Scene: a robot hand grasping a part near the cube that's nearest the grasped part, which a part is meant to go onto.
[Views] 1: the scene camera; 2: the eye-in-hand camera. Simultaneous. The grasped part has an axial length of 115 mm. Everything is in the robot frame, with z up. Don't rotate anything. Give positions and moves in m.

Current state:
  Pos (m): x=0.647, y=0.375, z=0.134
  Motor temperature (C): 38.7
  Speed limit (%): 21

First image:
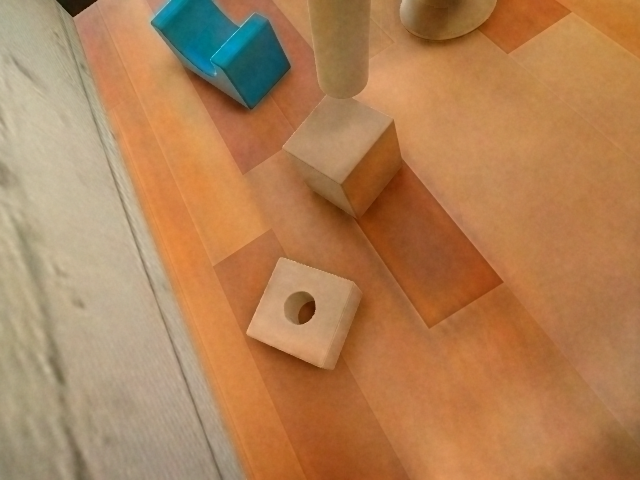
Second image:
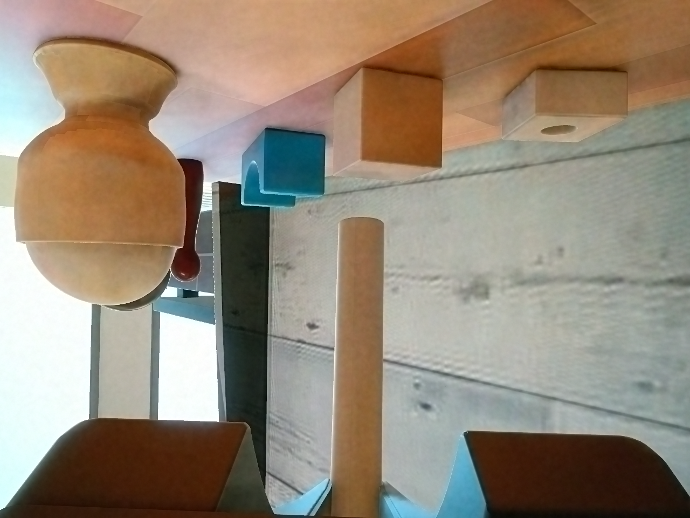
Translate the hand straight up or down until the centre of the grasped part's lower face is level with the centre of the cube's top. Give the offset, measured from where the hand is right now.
x=0.000, y=0.000, z=-0.018
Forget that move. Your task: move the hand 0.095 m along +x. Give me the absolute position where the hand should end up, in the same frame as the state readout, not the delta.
x=0.742, y=0.375, z=0.134
